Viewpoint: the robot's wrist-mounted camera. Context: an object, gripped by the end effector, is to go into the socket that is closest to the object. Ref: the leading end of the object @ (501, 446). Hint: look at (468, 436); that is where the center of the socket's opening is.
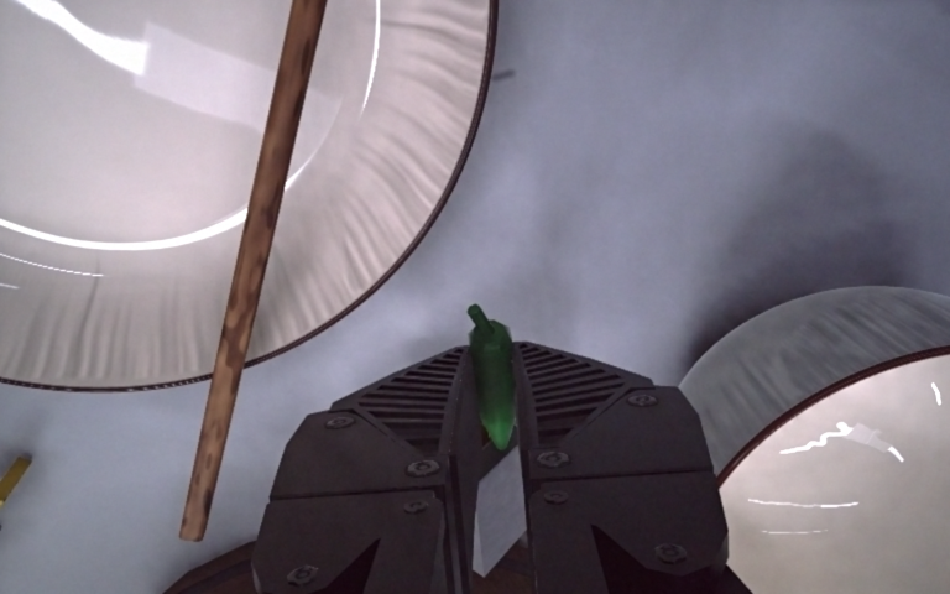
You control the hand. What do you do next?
Tilt the object's back end 14° farther from the camera, pivoting on its leading end. Shift the object 9 mm left and 6 mm farther from the camera. Then guide it straight in.
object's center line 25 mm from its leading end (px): (495, 392)
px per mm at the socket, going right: 3.4
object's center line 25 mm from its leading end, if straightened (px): (496, 375)
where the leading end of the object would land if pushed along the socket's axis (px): (501, 448)
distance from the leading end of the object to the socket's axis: 11 mm
